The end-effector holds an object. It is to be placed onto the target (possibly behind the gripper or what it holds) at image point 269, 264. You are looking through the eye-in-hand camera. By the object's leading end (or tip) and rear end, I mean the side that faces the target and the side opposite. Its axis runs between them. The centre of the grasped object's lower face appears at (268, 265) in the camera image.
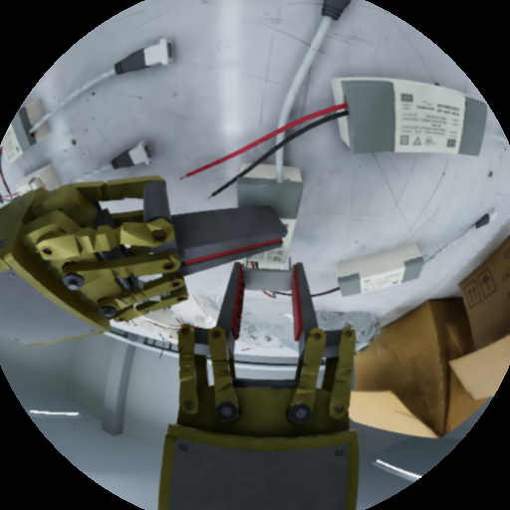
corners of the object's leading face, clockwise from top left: (247, 255), (290, 256), (288, 274), (248, 273)
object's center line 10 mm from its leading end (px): (268, 274)
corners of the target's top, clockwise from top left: (258, 260), (281, 261), (279, 269), (258, 267)
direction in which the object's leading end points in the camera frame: [0.08, -0.69, 0.72]
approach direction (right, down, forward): [0.08, -0.81, 0.59]
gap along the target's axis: 6.3 mm

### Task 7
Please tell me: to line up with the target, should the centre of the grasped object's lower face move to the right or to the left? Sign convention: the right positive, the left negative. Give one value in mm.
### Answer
0.7

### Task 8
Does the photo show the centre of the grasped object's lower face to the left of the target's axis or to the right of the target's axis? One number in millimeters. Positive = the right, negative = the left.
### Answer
-0.7

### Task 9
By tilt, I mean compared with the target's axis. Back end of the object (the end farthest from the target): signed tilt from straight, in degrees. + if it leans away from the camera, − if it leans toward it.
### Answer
-10°

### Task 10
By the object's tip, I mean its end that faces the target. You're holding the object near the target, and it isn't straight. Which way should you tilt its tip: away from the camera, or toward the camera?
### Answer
toward

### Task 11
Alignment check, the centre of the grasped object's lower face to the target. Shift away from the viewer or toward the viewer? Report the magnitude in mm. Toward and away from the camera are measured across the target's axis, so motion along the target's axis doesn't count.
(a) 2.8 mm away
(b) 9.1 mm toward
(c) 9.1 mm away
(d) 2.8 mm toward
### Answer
c

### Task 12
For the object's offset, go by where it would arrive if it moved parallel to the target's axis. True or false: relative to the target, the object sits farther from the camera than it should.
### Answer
False
